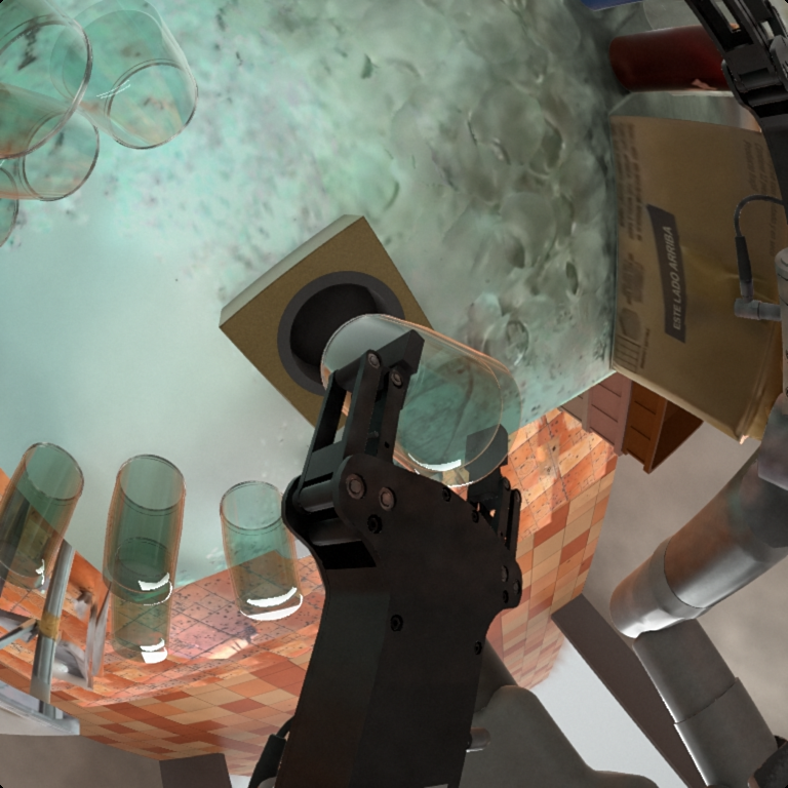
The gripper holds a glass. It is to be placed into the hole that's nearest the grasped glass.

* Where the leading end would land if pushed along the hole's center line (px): (360, 353)
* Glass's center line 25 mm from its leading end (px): (386, 375)
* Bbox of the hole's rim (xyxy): [289, 283, 394, 387]
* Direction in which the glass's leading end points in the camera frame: [-0.37, -0.26, 0.89]
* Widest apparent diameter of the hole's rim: 109 px
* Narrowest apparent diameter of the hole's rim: 99 px

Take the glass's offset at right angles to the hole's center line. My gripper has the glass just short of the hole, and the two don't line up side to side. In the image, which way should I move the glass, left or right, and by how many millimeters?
Left, 10.9 mm

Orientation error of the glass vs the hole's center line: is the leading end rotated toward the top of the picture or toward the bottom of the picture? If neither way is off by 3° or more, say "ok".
Down

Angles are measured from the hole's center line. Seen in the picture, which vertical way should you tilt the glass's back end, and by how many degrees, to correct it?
Down, 11°
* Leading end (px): (372, 366)

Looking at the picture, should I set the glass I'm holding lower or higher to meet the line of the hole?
higher

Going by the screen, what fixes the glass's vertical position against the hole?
Bring it higher
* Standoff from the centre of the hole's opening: 23.3 mm
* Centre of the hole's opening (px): (344, 337)
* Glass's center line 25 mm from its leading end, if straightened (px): (386, 383)
